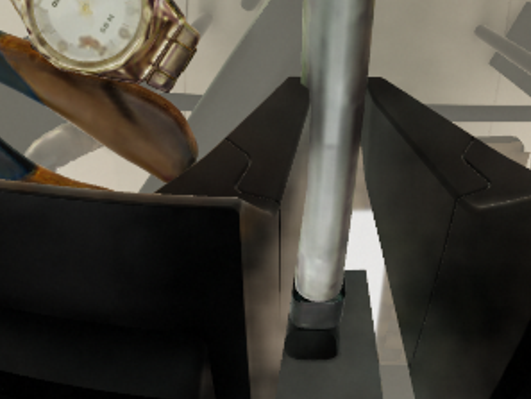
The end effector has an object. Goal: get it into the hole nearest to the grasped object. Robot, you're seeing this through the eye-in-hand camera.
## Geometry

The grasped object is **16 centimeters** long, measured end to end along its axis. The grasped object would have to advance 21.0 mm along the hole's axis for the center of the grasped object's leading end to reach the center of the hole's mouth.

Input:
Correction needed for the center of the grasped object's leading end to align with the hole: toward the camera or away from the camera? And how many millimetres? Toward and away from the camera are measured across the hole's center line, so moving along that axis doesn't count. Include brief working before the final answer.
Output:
Leading end at (316, 310), hole at (312, 337)
Gap along the axis ≈ 21.0 mm
Pushed straight in, it lands at (311, 343)
Its miss has a component of 6.0 px toward the camera
Scale that way ≈ 2.66 px/mm
Offset = 6.0 / 2.66 = 2.3 mm
Final answer: away, 2.3 mm
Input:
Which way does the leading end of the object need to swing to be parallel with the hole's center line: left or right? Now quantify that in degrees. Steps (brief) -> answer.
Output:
Leading end at (316, 310)
50 mm back along its center line: (326, 190)
If it were straight, that would be at (329, 194)
The difference has a component of 3.7 px left
At about 4.5 px/mm, that's 3.7 / 4.5 = 0.8 mm
Its rear end leans asin(0.8 / 50) = 1° that way, so its leading end points right
Final answer: left, 1°
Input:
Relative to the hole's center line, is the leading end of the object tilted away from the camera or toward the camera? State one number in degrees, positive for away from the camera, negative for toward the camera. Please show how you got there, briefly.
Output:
If it were straight, the object would be seen about 31° from end-on
It's seen about 33° from end-on
Its rear end leans 33 - 31 = 2° away from the camera, so its leading end points toward the camera
Final answer: -2
